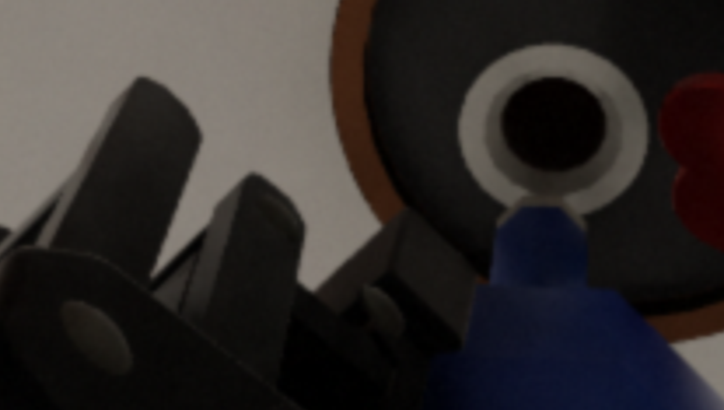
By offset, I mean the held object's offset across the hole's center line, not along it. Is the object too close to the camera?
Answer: No.
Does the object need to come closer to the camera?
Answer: Yes.
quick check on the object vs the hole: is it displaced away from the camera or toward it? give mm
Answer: away from the camera, 9.7 mm
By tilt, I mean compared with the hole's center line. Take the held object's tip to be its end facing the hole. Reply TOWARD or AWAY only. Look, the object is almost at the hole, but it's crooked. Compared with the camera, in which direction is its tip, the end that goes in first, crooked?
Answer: AWAY
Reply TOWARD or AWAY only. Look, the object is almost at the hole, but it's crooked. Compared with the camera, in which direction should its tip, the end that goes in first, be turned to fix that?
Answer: TOWARD
